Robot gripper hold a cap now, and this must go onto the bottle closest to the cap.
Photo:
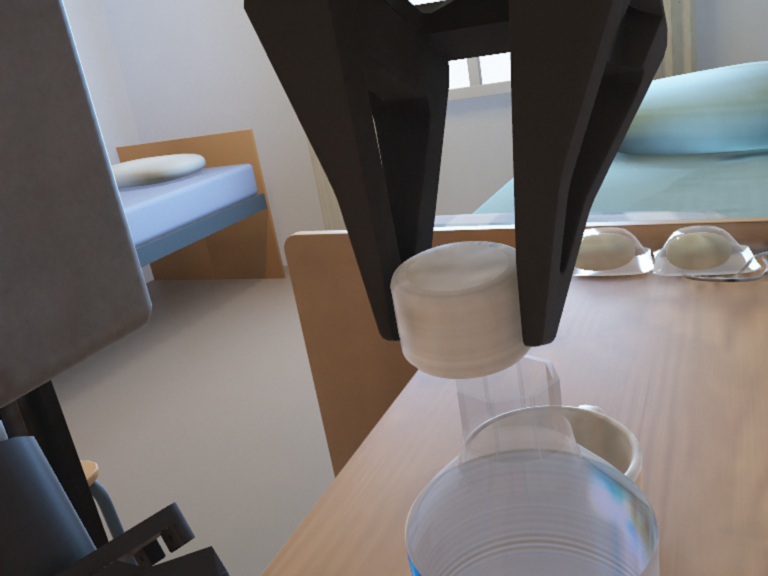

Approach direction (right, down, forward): [0.17, 0.93, 0.32]
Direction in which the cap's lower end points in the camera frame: [0.19, 0.88, 0.43]
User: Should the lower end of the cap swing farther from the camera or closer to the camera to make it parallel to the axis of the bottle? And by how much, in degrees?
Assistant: 7.2 deg closer
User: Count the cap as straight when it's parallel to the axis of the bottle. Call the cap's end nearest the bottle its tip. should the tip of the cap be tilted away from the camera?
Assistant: no
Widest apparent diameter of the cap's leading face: 124 px
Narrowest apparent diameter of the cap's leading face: 65 px
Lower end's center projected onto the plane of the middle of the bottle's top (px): (475, 384)
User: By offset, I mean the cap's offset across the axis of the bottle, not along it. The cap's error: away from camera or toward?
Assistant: Toward the camera.
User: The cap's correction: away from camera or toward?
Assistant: Away from the camera.
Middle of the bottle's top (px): (505, 376)
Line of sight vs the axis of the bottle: 62.9 deg
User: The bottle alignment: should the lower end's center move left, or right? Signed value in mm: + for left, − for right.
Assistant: -7
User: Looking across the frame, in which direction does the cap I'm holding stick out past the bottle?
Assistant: To the left.
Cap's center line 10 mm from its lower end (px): (463, 305)
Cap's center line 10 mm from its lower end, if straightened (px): (463, 303)
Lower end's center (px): (469, 345)
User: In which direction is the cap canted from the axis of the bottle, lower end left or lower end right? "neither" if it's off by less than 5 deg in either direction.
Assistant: neither
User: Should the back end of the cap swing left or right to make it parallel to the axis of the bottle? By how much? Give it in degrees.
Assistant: 0.8 deg right
